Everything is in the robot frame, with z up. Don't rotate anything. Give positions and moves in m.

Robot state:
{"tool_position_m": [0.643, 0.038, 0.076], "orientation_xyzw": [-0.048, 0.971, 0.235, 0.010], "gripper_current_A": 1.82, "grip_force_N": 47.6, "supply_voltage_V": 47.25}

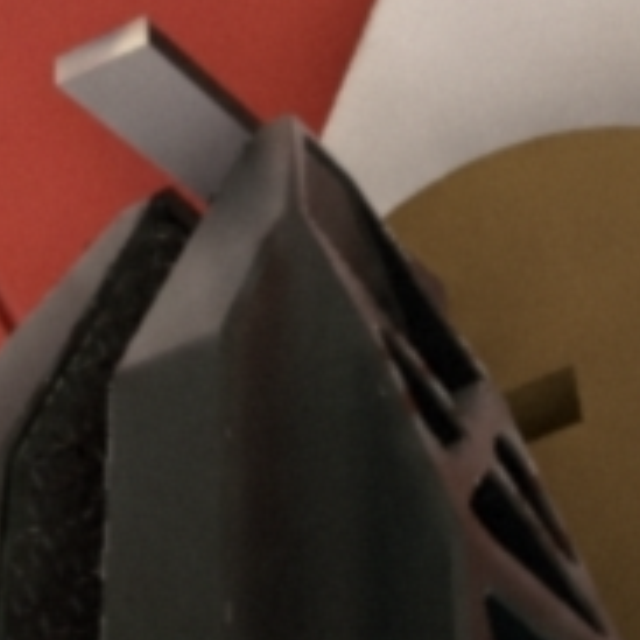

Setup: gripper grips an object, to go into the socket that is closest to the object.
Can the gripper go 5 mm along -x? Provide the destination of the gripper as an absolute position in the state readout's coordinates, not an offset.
[0.638, 0.038, 0.076]
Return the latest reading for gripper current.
1.82 A
